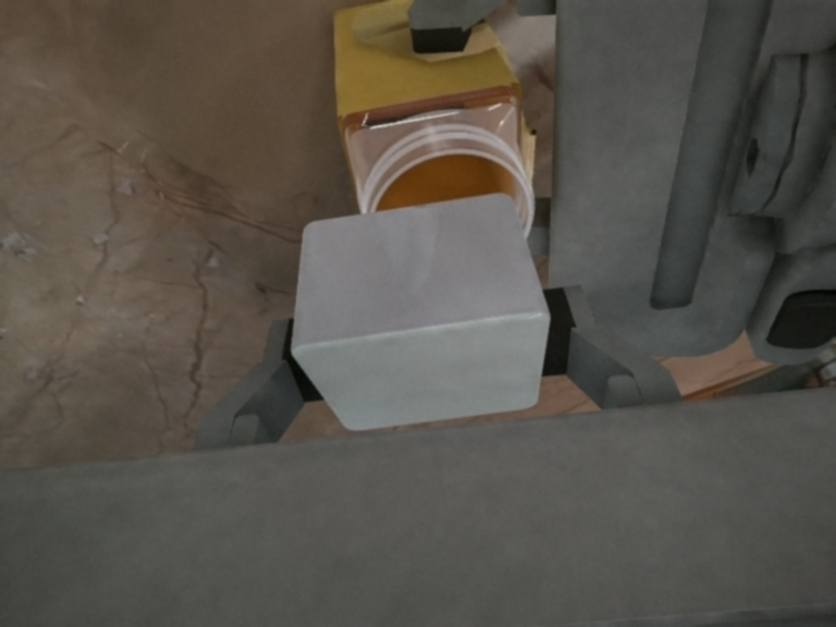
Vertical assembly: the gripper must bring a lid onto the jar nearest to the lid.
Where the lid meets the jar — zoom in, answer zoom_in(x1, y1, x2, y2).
zoom_in(210, 0, 670, 460)
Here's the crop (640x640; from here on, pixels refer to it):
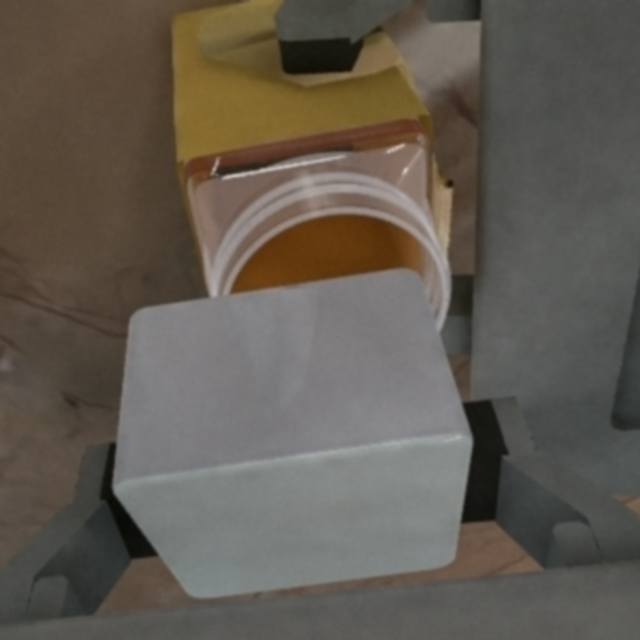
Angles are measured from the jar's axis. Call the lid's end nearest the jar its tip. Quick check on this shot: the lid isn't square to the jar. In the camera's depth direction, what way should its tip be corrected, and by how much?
Away from the camera, 16.0°
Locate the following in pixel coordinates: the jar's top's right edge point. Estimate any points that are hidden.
(450, 288)
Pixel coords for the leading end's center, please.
(289, 372)
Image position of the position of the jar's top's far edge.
(352, 401)
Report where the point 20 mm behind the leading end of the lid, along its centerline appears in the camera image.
(299, 460)
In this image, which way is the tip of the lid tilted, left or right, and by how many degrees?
Right, 4.6 degrees
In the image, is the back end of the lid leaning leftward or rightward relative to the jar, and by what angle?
Leftward, 4.6°
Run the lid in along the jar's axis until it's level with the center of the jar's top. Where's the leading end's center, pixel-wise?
(282, 336)
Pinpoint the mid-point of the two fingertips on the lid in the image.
(301, 439)
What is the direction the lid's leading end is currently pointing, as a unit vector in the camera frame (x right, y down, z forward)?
[-0.09, -0.86, 0.50]
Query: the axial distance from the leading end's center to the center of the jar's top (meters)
0.0121
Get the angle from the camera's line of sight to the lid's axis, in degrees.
55.2
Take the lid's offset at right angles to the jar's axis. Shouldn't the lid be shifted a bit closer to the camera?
Yes
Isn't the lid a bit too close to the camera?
No
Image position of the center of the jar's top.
(335, 316)
